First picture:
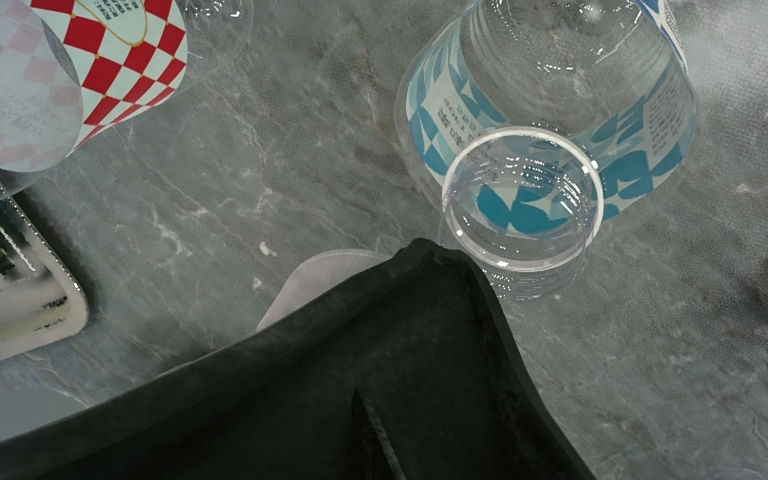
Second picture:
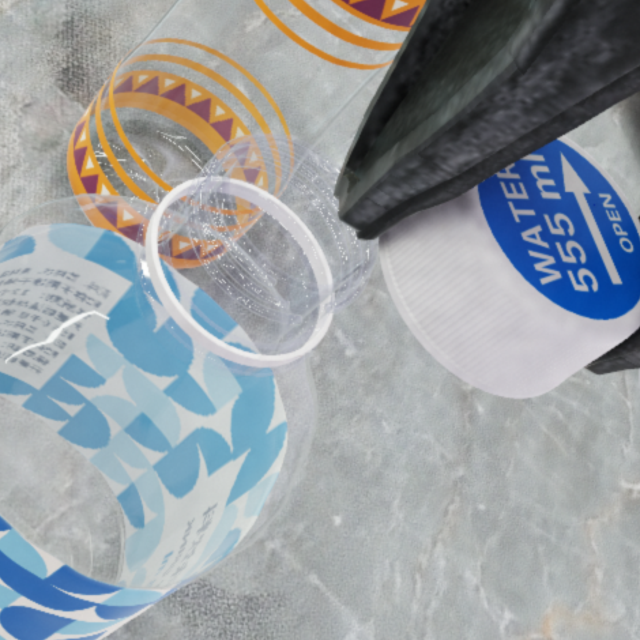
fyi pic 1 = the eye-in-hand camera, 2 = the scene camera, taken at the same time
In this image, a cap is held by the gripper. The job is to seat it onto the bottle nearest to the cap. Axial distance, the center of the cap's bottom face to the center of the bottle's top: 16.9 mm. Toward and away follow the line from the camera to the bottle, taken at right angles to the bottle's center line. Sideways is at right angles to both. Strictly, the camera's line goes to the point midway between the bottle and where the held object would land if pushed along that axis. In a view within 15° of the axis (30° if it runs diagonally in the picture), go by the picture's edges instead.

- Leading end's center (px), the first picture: [367, 327]
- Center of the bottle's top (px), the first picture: [507, 243]
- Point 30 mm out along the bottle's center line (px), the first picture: [476, 358]
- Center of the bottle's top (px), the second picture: [301, 213]
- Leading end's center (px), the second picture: [481, 285]
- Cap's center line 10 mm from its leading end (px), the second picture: [536, 243]
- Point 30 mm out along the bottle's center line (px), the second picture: [441, 75]
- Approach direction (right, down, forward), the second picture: [-0.52, 0.42, 0.74]
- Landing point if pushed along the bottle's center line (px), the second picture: [398, 347]
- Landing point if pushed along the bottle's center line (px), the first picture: [394, 271]
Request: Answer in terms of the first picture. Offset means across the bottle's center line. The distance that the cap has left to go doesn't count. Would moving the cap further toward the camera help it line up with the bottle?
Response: Yes
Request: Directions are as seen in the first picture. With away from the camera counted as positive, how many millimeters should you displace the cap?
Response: -14.1 mm
